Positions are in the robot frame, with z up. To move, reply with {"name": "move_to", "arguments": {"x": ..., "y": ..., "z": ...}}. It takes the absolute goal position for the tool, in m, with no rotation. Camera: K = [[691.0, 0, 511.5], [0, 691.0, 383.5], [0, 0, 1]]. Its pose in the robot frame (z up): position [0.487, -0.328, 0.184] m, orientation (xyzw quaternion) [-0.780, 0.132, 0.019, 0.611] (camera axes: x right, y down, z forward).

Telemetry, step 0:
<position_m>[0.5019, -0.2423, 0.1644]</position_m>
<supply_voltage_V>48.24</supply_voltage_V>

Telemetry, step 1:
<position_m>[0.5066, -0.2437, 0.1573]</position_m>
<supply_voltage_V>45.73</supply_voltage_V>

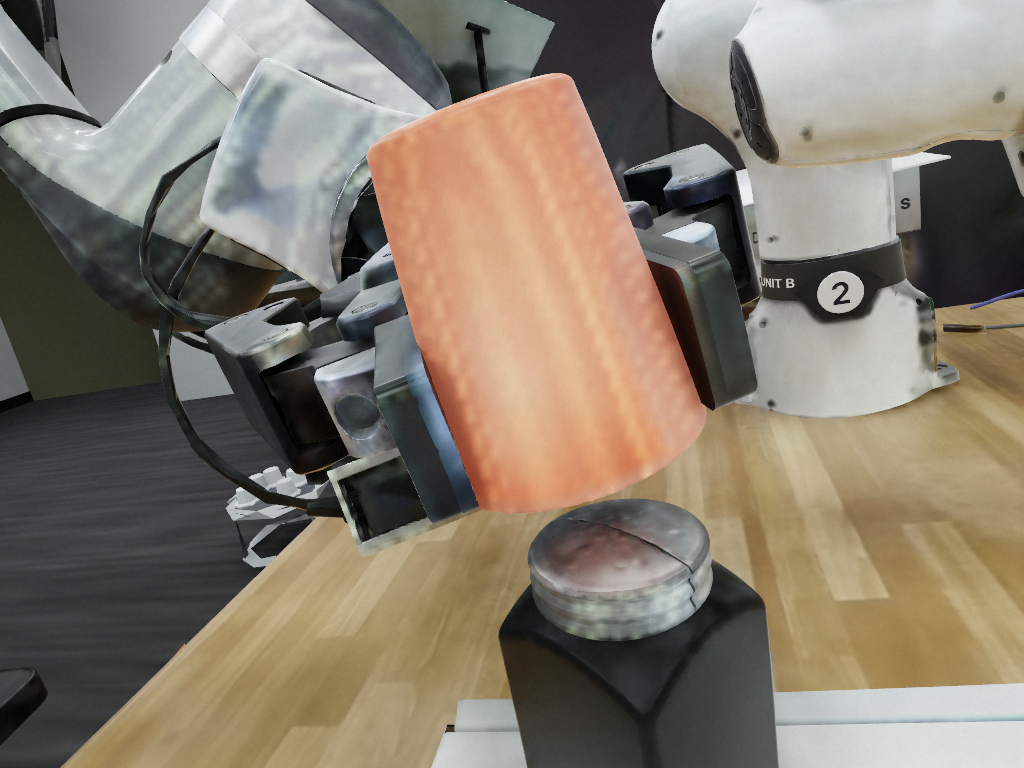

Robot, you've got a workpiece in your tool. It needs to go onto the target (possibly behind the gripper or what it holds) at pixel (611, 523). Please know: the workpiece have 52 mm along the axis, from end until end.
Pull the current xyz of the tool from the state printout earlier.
[0.5066, -0.2437, 0.1573]
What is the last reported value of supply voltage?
45.73 V
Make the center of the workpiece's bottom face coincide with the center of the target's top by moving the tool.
{"name": "move_to", "arguments": {"x": 0.5108, "y": -0.2398, "z": 0.1404}}
